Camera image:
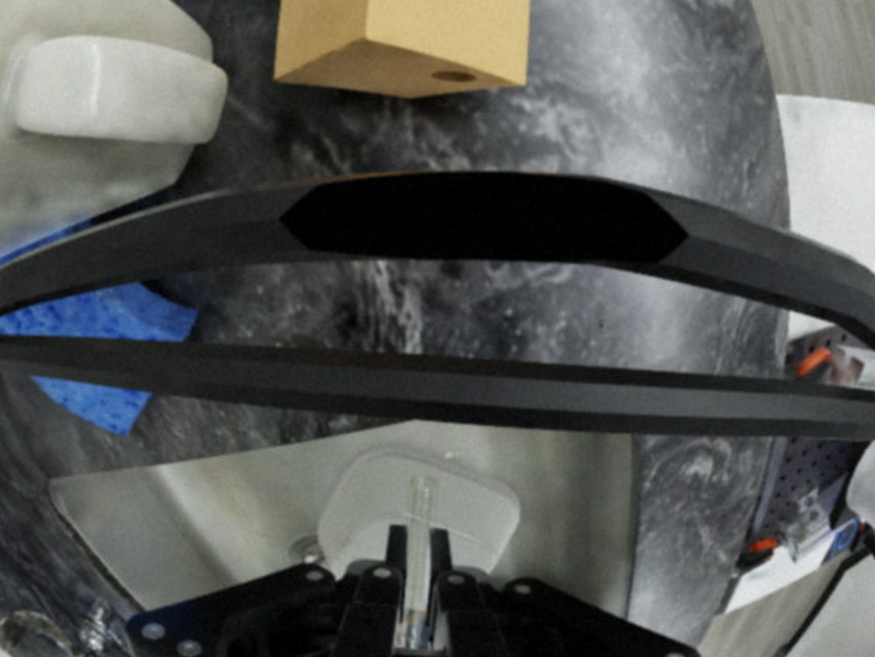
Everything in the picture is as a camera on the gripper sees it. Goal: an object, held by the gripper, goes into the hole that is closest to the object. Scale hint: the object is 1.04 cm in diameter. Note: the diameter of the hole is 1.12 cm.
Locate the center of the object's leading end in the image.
[424, 481]
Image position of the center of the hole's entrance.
[453, 76]
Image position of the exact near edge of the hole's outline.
[454, 71]
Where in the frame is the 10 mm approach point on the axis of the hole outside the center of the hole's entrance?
[451, 114]
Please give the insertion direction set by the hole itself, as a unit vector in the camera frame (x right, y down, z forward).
[0.06, -0.91, -0.40]
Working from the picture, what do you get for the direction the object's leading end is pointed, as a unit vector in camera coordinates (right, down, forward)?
[0.08, -0.98, -0.18]
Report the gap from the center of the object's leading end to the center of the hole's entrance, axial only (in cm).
12.48 cm
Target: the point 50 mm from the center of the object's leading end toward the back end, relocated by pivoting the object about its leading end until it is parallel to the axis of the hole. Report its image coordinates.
[416, 568]
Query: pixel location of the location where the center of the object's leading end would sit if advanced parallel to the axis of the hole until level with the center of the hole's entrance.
[455, 80]
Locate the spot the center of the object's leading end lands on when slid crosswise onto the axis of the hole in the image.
[422, 489]
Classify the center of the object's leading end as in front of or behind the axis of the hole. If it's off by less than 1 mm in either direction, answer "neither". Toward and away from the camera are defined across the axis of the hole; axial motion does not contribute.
Behind
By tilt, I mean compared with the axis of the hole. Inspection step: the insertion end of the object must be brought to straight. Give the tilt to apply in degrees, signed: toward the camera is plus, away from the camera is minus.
13.1°
